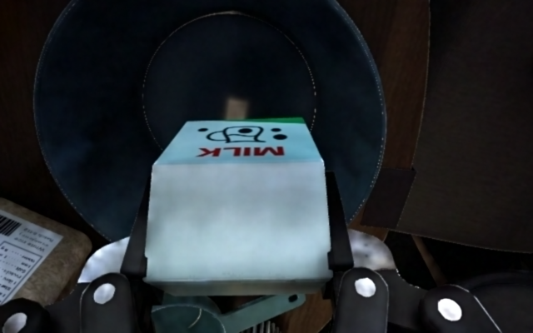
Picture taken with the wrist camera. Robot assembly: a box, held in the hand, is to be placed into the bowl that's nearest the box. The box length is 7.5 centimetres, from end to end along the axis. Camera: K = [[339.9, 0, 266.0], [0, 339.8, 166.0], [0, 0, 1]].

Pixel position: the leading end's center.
(247,170)

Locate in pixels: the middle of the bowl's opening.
(211,149)

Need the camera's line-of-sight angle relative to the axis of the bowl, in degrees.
27°

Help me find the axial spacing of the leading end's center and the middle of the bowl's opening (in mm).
14 mm

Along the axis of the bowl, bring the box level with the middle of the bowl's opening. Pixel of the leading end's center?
(249,158)

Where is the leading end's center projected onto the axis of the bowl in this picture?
(206,161)

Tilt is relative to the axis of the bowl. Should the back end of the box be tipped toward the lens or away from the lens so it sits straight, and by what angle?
Away from the lens, 5°

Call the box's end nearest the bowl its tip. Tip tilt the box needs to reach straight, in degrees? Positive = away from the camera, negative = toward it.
-5°
